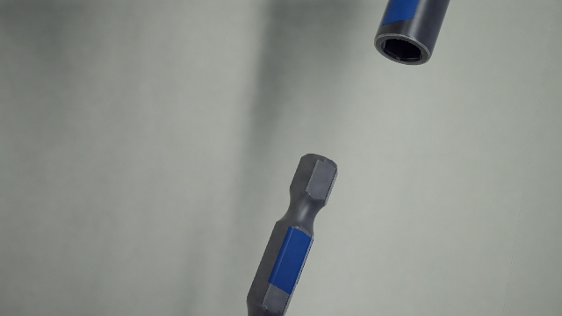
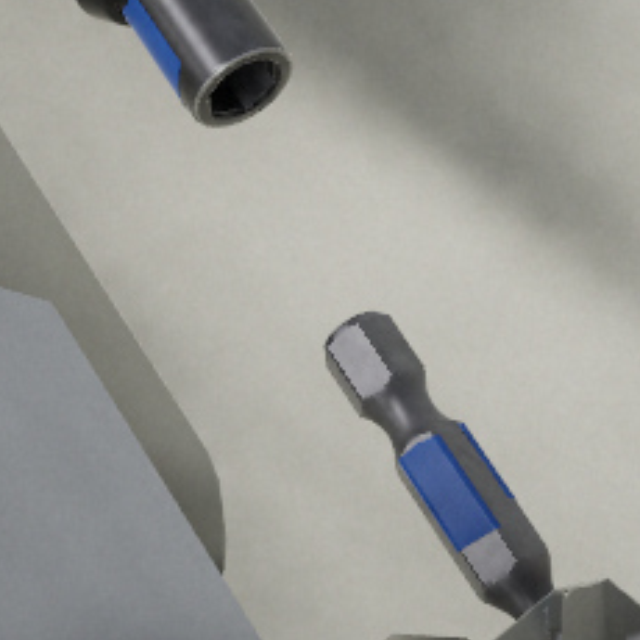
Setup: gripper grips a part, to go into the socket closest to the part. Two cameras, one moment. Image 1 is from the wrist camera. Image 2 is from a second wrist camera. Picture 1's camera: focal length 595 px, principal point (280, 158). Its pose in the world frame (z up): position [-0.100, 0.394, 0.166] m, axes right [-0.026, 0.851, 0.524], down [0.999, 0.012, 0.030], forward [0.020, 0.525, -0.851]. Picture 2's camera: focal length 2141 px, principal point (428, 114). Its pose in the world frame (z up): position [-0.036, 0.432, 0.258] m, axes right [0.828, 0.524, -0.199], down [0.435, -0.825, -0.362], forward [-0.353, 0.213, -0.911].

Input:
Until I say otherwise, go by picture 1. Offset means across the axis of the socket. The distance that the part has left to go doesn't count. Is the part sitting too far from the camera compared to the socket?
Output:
Yes

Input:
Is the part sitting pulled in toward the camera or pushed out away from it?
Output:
Pushed out away from the camera, 1.6 mm.

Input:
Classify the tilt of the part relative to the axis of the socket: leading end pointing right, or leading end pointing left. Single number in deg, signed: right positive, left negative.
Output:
1

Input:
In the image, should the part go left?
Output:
No

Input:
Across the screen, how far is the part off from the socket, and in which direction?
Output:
6.4 mm to the left

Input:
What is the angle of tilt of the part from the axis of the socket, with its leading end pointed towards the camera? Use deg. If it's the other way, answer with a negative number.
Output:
1

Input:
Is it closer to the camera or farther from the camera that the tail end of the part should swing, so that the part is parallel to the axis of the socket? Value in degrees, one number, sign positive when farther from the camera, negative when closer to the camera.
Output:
-1
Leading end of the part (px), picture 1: (322, 159)
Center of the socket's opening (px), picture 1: (401, 50)
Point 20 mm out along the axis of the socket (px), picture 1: (364, 155)
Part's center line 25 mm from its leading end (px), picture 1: (267, 302)
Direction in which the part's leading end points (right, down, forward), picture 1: [0.36, -0.91, 0.22]
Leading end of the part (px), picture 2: (351, 330)
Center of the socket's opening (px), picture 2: (244, 89)
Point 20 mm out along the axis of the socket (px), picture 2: (360, 258)
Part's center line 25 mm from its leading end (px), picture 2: (510, 569)
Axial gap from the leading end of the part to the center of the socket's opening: 22.7 mm
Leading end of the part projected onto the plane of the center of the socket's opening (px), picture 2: (222, 138)
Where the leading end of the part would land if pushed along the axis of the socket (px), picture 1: (365, 42)
